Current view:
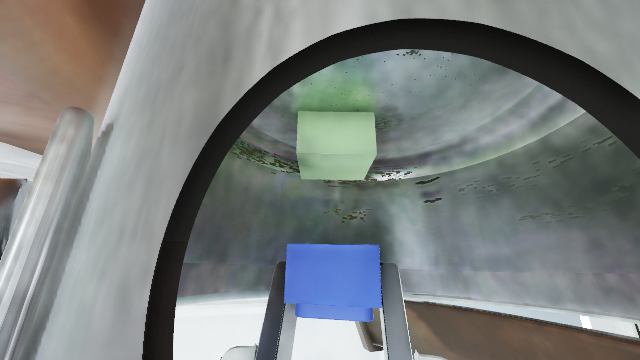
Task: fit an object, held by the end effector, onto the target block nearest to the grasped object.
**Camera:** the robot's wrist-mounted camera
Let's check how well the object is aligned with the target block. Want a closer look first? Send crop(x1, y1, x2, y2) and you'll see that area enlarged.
crop(200, 140, 420, 360)
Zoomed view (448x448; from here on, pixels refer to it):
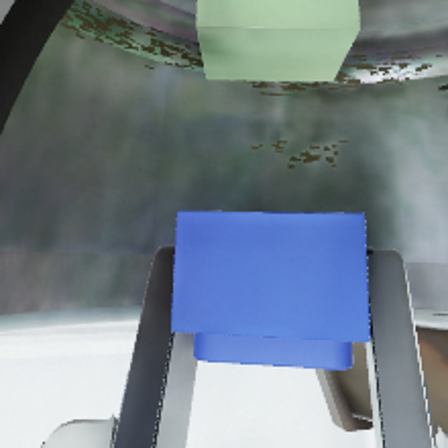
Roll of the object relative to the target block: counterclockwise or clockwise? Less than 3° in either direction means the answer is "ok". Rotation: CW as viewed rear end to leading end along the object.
counterclockwise
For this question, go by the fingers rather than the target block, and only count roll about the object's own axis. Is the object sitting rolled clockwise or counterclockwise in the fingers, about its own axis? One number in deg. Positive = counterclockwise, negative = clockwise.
2
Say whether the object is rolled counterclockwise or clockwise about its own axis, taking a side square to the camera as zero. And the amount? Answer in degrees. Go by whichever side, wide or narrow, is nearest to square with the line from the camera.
7° counterclockwise
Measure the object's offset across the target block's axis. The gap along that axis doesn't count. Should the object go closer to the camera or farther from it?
Farther
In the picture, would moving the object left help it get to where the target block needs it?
Yes
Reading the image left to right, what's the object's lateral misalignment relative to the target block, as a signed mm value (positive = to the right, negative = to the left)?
+1 mm
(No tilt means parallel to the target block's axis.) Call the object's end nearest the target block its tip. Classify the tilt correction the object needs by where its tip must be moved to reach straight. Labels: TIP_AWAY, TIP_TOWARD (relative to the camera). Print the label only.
TIP_AWAY
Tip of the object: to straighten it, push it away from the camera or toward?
Away
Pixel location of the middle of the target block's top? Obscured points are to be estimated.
(273, 58)
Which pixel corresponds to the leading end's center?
(278, 215)
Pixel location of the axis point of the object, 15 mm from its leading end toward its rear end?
(278, 298)
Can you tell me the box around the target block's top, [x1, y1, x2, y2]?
[195, 26, 362, 83]
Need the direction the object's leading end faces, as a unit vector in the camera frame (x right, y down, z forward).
[0.02, -0.96, 0.28]
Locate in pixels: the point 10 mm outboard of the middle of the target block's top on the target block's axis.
(274, 102)
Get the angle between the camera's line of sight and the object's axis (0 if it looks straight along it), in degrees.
88
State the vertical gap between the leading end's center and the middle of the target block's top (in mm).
34
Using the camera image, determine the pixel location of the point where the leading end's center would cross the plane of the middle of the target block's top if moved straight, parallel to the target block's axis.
(276, 55)
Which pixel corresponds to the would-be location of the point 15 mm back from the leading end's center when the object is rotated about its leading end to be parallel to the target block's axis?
(279, 298)
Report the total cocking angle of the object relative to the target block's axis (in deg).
3
